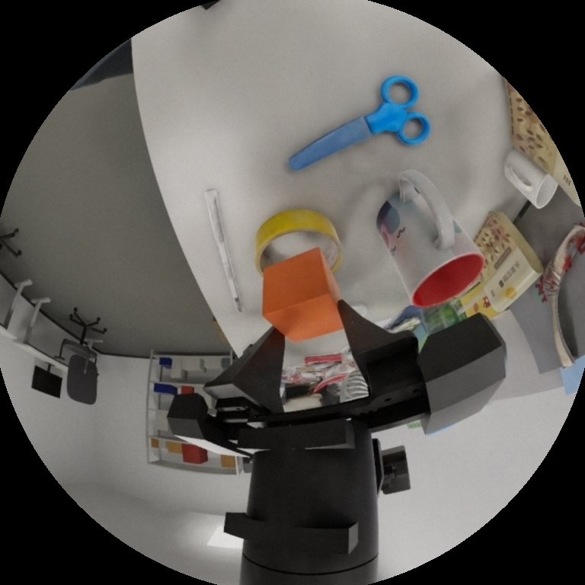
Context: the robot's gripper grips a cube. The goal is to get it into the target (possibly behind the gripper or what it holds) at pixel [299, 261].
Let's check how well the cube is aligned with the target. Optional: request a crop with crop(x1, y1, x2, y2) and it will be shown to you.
crop(200, 150, 400, 350)
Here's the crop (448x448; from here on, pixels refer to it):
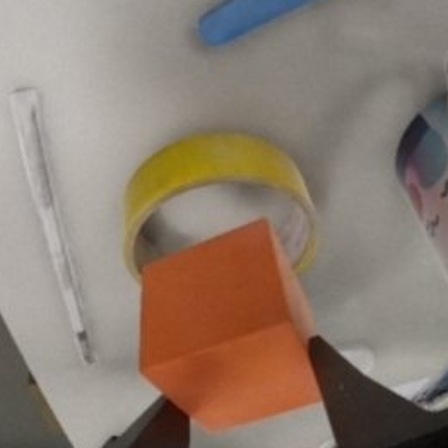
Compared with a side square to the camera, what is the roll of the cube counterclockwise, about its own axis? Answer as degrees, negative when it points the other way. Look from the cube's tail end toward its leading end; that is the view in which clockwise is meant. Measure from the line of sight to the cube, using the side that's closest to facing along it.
18
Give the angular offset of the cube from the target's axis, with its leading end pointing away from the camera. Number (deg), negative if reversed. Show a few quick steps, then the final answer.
Leading end at [230, 284]
30 mm back along its center line: [238, 345]
If it were straight, that would be at [241, 349]
The difference has a component of 4.2 px towards the camera
At about 1.37 px/mm, that's 4.2 / 1.37 = 3.1 mm
Its tail end leans asin(3.1 / 30) = 6° that way, so its leading end points away from the camera
=> 6
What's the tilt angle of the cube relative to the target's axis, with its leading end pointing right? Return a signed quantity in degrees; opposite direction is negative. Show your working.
Leading end at [230, 284]
30 mm back along its center line: [238, 345]
If it were straight, that would be at [241, 349]
The difference has a component of 2.1 px left
At about 2.8 px/mm, that's 2.1 / 2.8 = 0.8 mm
Its tail end leans asin(0.8 / 30) = 2° that way, so its leading end points right
=> 2
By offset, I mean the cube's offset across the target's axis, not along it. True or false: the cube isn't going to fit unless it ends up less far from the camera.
False
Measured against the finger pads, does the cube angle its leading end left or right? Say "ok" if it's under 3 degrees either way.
ok
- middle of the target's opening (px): [223, 250]
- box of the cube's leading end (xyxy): [140, 214, 307, 338]
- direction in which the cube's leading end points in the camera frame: [-0.07, -0.77, 0.63]
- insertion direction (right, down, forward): [-0.11, -0.83, 0.55]
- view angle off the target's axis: 49 degrees
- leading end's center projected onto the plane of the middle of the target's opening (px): [221, 236]
